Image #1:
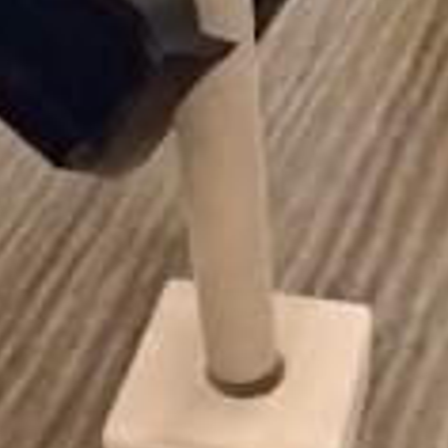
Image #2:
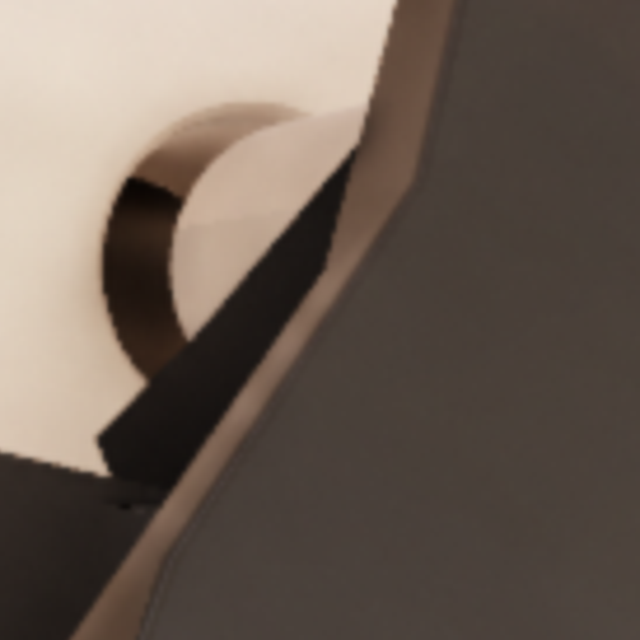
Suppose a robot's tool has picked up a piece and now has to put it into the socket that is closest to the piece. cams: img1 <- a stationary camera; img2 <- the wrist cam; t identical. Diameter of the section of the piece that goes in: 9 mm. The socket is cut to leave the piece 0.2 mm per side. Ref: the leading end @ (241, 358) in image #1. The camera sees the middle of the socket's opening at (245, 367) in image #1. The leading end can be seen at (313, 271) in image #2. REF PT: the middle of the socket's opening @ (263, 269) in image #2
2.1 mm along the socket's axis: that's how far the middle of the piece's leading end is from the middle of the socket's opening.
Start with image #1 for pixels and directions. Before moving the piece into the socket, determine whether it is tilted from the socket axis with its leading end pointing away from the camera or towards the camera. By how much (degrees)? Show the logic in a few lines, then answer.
Leading end at (241, 358)
30 mm back along its center line: (223, 139)
If it were straight, that would be at (234, 148)
The difference has a component of 10.1 px away from the camera
At about 5.71 px/mm, that's 10.1 / 5.71 = 1.8 mm
Its rear end leans asin(1.8 / 30) = 3° that way, so its leading end points towards the camera
Final answer: 3° towards
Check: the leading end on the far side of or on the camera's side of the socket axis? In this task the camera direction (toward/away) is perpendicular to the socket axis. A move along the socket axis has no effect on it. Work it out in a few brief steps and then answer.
Image #1: leading end at (241, 358), socket at (245, 367)
Image #2: leading end at (313, 271), socket at (263, 269)
Let g be the gap along the axis, d the offset away from image #1's camera, and s the offset to the right in image #1
s ≈ -0.5 mm
In image #1 it looks 1.0 mm out along the axis: 0.71 g + 0.7 d = 1.0
In image #2 it looks 1.4 mm out along the axis: 0.36 g - 0.93 d + 0.01 s = 1.4
Solving: g = 2.1 mm, d = -0.7 mm
Final answer: Camera's side
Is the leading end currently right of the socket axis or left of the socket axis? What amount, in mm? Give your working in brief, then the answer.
Leading end at (241, 358), socket at (245, 367)
Gap along the axis ≈ 2.1 mm
Pushed straight in, it lands at (242, 371)
Its miss has a component of 3.8 px left
Scale that way ≈ 7.97 px/mm
Offset = 3.8 / 7.97 = 0.5 mm
Final answer: 0.5 mm left
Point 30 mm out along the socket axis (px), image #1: (239, 162)
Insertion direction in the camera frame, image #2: [-0.37, 0.03, 0.93]
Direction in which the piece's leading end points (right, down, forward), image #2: [-0.33, -0.02, 0.94]
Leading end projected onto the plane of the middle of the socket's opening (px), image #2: (288, 279)
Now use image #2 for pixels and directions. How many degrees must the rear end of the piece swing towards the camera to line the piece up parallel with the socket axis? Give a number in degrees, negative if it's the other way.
-3
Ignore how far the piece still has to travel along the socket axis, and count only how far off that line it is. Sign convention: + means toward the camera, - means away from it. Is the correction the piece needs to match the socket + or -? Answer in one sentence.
The correction is +.
